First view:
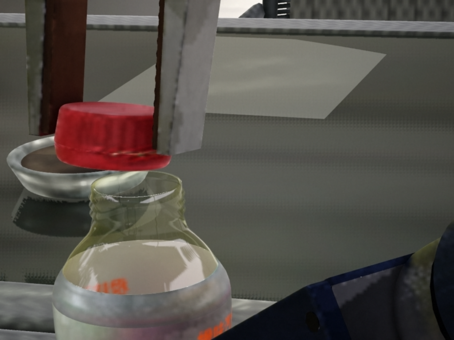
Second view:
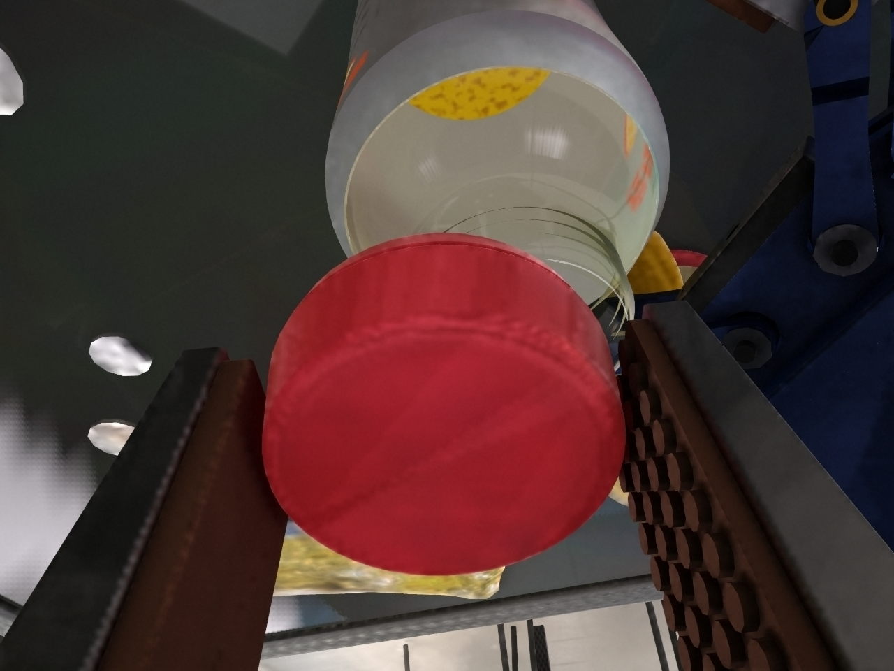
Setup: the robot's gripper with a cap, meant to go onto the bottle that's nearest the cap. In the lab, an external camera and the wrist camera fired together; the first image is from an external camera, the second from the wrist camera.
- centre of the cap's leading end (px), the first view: (113,162)
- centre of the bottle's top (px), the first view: (136,183)
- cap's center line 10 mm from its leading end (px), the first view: (114,132)
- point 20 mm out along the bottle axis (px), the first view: (133,124)
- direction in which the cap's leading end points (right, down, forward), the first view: [-0.07, 0.99, 0.16]
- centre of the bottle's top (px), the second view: (521,346)
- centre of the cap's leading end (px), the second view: (440,364)
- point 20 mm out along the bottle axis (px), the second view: (542,475)
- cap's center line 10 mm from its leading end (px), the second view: (443,419)
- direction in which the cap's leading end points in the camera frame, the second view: [-0.04, -0.57, 0.82]
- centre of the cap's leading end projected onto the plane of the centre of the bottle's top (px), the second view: (439,335)
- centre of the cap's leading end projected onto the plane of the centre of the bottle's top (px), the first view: (113,177)
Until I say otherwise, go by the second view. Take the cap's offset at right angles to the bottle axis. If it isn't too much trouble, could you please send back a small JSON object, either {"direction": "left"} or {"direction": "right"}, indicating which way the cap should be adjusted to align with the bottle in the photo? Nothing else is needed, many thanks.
{"direction": "right"}
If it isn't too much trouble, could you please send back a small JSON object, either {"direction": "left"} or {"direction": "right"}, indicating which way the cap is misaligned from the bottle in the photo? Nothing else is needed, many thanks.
{"direction": "left"}
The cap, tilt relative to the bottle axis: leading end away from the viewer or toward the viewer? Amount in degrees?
10° away
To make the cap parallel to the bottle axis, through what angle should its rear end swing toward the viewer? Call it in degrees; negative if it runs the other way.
-10
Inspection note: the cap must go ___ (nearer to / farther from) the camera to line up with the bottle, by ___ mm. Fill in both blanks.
Farther from, 4 mm
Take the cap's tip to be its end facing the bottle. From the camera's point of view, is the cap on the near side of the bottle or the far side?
The near side.
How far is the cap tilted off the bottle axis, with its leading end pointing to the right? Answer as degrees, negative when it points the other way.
-2
